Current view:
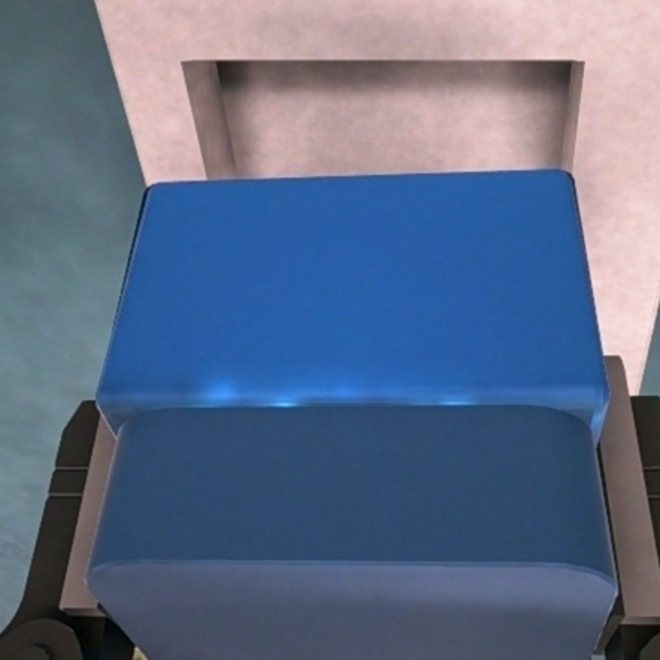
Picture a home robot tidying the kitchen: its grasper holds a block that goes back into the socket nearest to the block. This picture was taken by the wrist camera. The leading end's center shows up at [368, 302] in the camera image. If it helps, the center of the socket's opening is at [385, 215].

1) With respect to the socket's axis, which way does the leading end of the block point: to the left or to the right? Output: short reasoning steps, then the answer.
Leading end at [368, 302]
50 mm back along its center line: [360, 598]
If it were straight, that would be at [327, 576]
The difference has a component of 36.4 px to the right
At about 7.49 px/mm, that's 36.4 / 7.49 = 4.9 mm
Its back end leans asin(4.9 / 50) = 6° that way, so its leading end points to the left
=> Left
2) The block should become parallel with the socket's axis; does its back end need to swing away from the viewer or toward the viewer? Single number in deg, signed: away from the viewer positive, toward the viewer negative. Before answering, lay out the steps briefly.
If it were straight, the block would be seen about 46° from end-on
It's seen about 53° from end-on
Its back end leans 53 - 46 = 7° away from the viewer, so its leading end points toward the viewer
=> -7
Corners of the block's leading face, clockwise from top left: [146, 181], [572, 167], [538, 395], [224, 398]
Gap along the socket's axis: 23.7 mm
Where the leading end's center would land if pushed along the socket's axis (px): [381, 214]
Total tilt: 9 degrees
